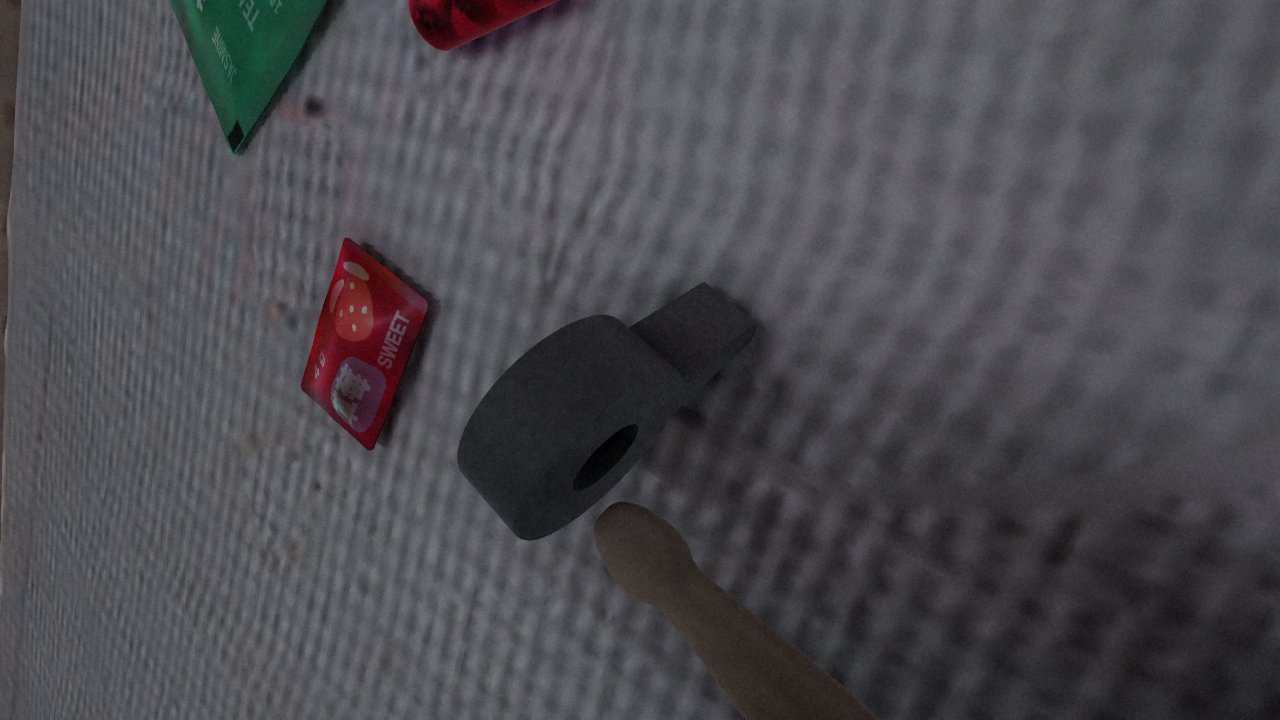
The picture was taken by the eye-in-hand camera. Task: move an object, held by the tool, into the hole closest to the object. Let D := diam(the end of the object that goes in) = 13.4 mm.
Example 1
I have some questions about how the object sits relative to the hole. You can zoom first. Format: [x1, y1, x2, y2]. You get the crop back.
[430, 240, 910, 720]
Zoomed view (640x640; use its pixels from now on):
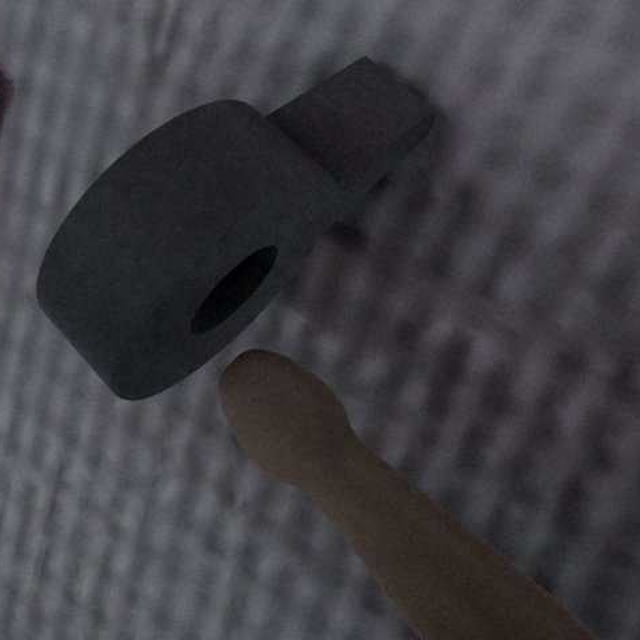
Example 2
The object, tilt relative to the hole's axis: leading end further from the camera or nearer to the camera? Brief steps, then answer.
If it were straight, the object would be seen about 78° from end-on
It's seen about 81° from end-on
Its back end leans 81 - 78 = 3° further from the camera, so its leading end points nearer to the camera
Final answer: Nearer
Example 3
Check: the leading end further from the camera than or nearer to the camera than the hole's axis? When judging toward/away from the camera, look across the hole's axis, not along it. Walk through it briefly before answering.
Leading end at (231, 362), hole at (235, 290)
Gap along the axis ≈ 4.9 mm
Pushed straight in, it lands at (206, 336)
Its miss has a component of 12.1 px further from the camera
Scale that way ≈ 2.0 px/mm
Offset = 12.1 / 2.0 = 6.0 mm
Final answer: Further
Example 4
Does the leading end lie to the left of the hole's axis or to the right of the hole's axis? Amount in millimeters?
6.9 mm left
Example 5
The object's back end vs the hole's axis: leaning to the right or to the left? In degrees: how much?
1° right
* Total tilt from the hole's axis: 4°
